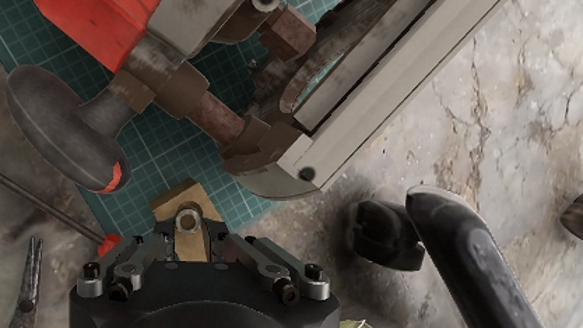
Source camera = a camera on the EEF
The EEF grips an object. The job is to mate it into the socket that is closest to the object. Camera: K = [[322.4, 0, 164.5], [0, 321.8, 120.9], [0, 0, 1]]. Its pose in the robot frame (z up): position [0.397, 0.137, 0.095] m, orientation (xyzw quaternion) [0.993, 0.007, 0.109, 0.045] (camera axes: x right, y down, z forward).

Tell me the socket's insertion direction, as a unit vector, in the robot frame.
[0.18, -0.30, -0.93]
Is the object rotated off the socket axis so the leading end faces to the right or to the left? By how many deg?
3 degrees right
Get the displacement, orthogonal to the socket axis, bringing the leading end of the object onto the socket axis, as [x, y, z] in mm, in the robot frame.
[2.6, 2.3, -0.2]
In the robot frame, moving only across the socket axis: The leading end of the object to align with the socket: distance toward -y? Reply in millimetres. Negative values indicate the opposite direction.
-2.3
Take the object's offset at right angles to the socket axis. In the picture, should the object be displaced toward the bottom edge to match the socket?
No
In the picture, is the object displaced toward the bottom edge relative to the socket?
Yes
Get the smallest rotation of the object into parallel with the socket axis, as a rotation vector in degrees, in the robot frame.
[-6, 3, -2]
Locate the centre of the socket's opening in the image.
(189, 214)
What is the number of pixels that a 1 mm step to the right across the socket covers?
1.4
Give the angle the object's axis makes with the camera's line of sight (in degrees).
10
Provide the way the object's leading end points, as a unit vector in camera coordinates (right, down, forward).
[0.02, 0.12, 0.99]
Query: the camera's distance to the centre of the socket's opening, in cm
24.7 cm
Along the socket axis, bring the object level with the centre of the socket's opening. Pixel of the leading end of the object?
(186, 218)
